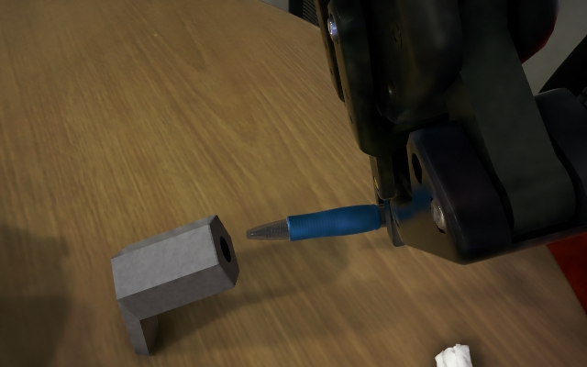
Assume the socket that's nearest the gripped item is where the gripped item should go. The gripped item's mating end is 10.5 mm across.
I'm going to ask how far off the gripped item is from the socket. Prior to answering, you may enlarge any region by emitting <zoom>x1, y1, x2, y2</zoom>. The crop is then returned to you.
<zoom>180, 160, 380, 360</zoom>
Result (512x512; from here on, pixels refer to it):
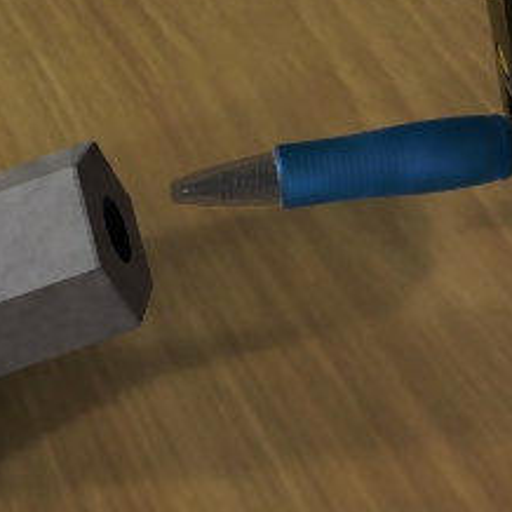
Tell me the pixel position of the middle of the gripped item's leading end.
(170, 192)
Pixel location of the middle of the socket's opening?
(117, 229)
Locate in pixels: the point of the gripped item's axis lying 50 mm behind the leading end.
(483, 150)
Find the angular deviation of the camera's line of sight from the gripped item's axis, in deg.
88°
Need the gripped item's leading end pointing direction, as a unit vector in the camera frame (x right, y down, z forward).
[-0.99, 0.12, -0.10]
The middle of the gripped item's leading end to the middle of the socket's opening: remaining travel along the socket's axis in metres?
0.011 m
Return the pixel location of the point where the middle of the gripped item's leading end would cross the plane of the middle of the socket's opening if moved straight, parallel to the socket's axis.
(105, 215)
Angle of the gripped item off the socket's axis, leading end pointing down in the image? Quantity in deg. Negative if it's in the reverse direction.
-12
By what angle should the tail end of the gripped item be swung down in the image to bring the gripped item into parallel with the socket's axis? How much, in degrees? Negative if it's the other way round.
-12
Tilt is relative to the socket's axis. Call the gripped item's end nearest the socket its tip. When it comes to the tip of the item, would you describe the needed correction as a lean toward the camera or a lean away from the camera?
Away
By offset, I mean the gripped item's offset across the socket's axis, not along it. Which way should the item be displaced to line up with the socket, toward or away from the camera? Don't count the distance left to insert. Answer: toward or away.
away
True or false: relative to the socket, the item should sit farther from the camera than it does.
True
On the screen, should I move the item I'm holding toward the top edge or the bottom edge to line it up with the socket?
bottom
